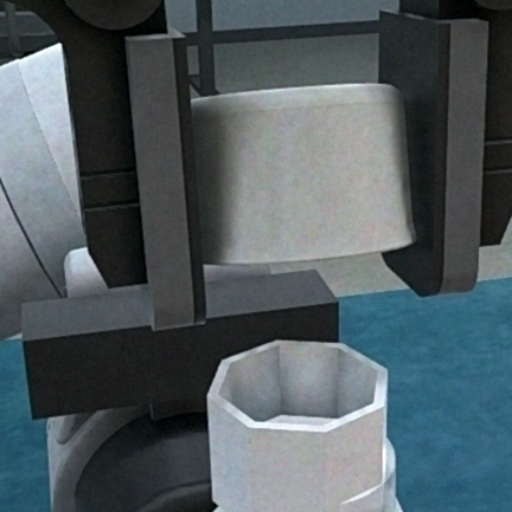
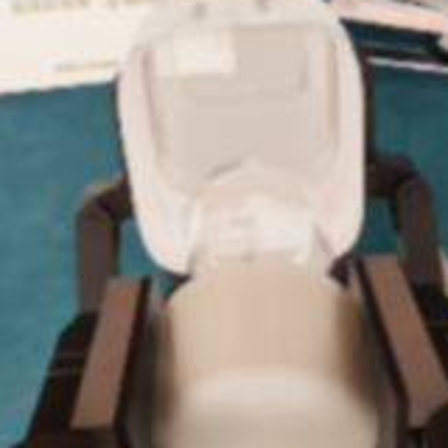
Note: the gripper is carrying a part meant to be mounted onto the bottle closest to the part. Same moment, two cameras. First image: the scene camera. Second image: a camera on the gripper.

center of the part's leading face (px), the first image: (299, 248)
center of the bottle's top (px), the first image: (299, 381)
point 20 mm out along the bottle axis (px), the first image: (297, 252)
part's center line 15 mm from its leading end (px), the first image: (290, 140)
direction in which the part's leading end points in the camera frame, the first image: [0.08, 0.99, 0.09]
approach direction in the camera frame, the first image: [0.01, 0.93, 0.36]
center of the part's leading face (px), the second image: (259, 336)
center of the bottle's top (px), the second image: (260, 264)
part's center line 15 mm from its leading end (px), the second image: (264, 413)
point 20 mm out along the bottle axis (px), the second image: (264, 321)
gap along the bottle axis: 19.3 mm
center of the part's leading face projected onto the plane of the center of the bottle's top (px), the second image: (255, 279)
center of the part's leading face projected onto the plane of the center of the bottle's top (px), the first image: (300, 370)
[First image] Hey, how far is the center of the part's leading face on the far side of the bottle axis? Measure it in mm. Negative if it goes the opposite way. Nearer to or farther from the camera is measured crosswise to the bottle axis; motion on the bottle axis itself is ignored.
+3.2
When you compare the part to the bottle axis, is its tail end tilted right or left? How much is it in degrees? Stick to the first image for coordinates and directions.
4° left
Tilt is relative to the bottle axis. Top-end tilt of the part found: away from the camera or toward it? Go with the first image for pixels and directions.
The top end is tilted 16° away from the camera.
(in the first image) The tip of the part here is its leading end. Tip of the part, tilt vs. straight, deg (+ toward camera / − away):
16°
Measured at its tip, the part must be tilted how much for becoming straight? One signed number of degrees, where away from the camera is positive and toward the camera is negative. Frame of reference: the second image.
+17°
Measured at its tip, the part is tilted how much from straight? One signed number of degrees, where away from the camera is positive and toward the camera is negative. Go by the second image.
-17°
